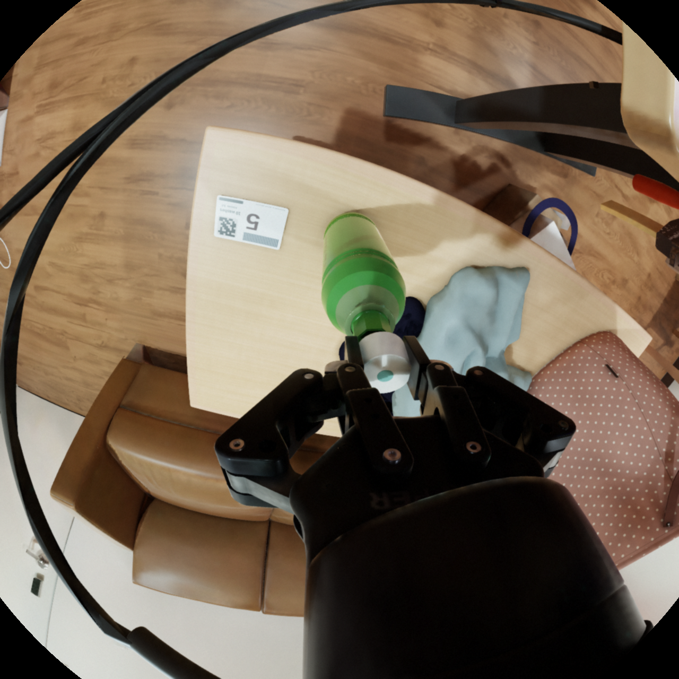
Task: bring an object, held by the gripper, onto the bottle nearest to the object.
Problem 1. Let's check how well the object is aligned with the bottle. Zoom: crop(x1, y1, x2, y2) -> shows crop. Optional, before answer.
crop(320, 290, 420, 390)
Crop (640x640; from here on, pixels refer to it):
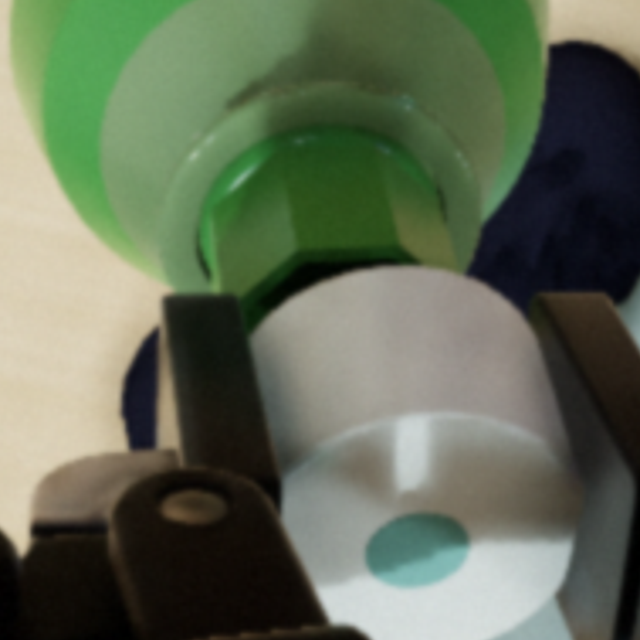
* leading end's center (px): [384, 390]
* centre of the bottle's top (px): [344, 346]
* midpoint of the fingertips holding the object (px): [378, 390]
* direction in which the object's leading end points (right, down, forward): [-0.04, -0.62, 0.78]
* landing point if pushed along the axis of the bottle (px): [376, 353]
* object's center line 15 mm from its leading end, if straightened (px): [408, 503]

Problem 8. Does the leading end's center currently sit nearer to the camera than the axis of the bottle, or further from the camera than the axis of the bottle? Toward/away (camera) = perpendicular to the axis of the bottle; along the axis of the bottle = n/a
further

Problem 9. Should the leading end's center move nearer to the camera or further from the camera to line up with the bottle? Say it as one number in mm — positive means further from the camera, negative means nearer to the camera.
-1.6

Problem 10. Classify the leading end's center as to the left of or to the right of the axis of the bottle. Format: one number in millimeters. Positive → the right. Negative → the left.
2.8
